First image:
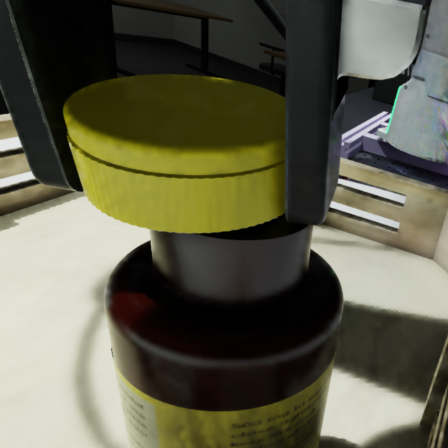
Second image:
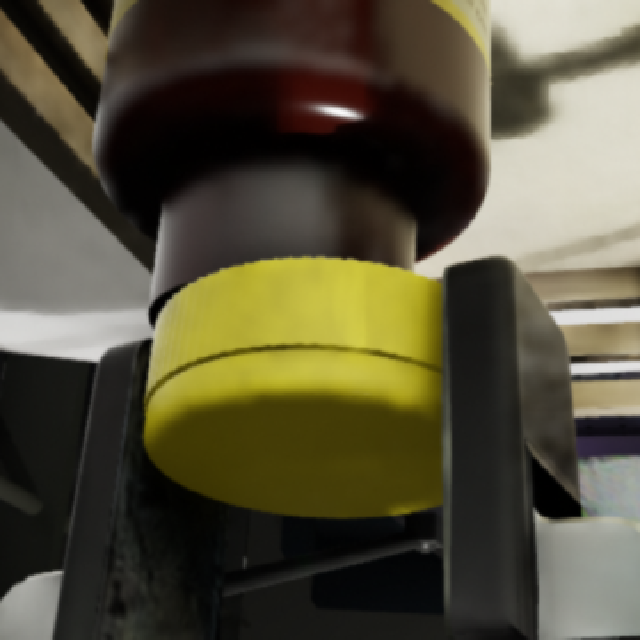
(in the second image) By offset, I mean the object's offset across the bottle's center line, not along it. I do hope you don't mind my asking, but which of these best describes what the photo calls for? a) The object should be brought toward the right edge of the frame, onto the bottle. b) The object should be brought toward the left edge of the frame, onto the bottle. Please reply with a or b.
b
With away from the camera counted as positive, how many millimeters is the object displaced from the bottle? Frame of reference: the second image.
-3.3 mm
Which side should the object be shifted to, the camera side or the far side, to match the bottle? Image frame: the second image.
The far side, 3.3 mm.
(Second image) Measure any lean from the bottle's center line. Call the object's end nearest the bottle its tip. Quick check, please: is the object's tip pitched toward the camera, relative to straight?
No
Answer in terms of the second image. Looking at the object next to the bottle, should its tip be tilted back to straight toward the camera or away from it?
Its tip should be tilted back toward the camera.
